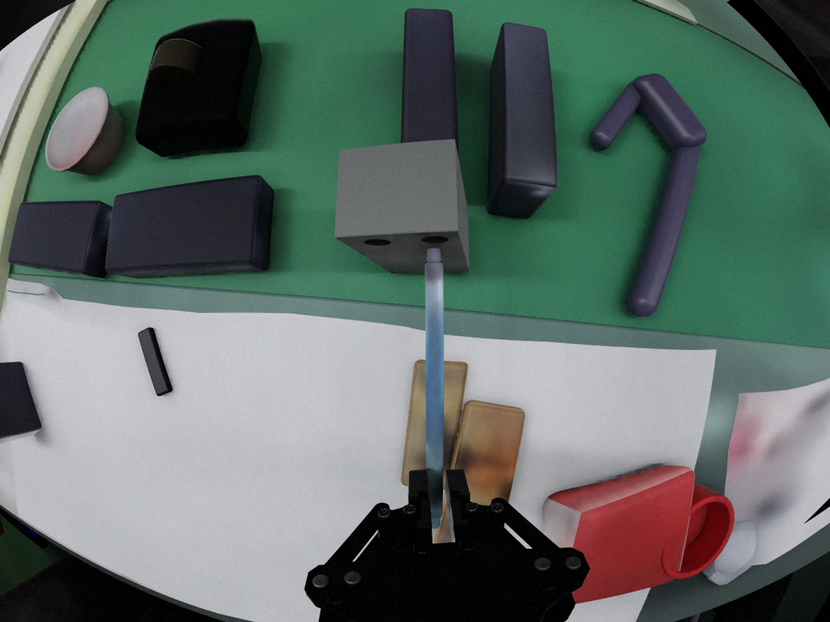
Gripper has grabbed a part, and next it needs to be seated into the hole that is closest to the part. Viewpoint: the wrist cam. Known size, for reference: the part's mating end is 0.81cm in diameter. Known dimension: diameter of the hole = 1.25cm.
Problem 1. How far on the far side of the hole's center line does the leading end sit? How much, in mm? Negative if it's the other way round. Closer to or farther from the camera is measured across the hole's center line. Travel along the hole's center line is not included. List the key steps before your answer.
Leading end at [433, 249], hole at [434, 239]
Gap along the axis ≈ 4.3 mm
Pushed straight in, it lands at [433, 239]
Its miss has a component of 0.0 px away from the camera
Scale that way ≈ 0.54 px/mm
Offset = 0.0 / 0.54 = 0.0 mm
Answer: 0.0
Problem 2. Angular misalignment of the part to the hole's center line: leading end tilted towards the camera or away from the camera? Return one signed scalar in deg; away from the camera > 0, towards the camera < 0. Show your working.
If it were straight, the part would be seen about 77° from end-on
It's seen about 81° from end-on
Its back end leans 81 - 77 = 4° away from the camera, so its leading end points towards the camera
Answer: -4
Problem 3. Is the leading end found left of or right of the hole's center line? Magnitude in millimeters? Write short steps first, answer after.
Leading end at [433, 249], hole at [434, 239]
Gap along the axis ≈ 4.3 mm
Pushed straight in, it lands at [433, 239]
Its miss has a component of 1.1 px left
Scale that way ≈ 2.26 px/mm
Offset = 1.1 / 2.26 = 0.5 mm
Answer: 0.5 mm left
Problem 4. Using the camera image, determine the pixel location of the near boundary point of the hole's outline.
[434, 236]
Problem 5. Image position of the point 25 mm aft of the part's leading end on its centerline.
[434, 305]
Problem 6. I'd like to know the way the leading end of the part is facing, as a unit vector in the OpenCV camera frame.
[-0.01, -1.00, 0.00]
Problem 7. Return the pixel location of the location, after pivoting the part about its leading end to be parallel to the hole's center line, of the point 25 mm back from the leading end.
[434, 305]
